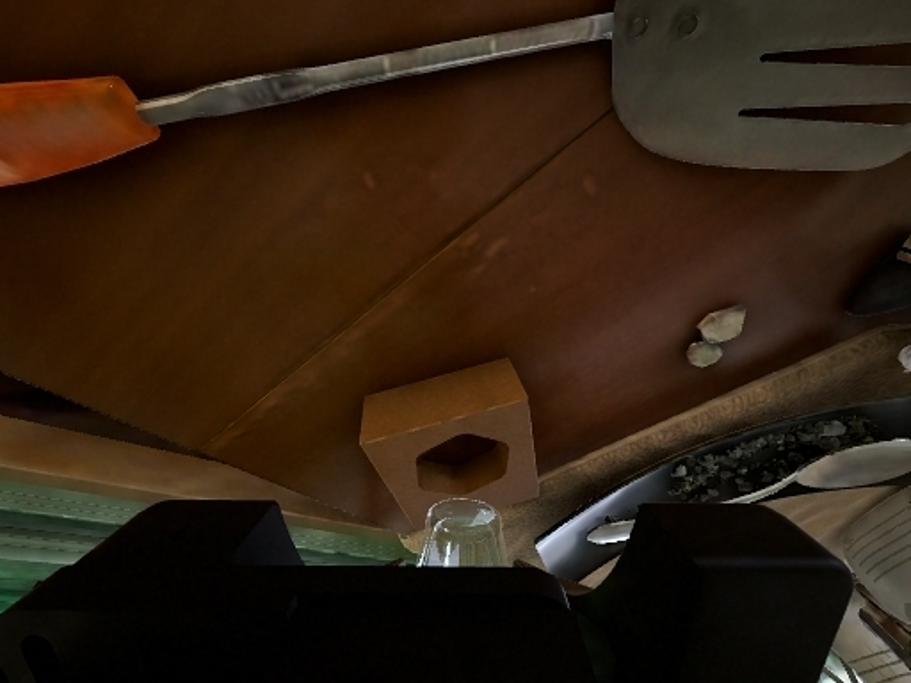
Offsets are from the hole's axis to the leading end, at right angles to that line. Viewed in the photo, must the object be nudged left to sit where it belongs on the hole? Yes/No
No
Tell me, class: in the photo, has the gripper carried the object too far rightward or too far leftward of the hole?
It has carried it too far leftward.
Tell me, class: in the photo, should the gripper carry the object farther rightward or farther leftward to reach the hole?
It should carry it farther rightward.
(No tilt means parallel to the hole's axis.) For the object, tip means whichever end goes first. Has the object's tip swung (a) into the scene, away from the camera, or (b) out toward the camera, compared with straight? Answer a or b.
b
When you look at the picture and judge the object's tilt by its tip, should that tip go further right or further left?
The tip should go further left.
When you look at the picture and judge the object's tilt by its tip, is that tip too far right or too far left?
The tip is too far right.
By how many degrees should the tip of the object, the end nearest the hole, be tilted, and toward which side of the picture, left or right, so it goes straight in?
13° to the left
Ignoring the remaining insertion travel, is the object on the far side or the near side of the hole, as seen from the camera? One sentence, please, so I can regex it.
It is on the far side.
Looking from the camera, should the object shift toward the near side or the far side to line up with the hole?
Near side
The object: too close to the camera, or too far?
Too far
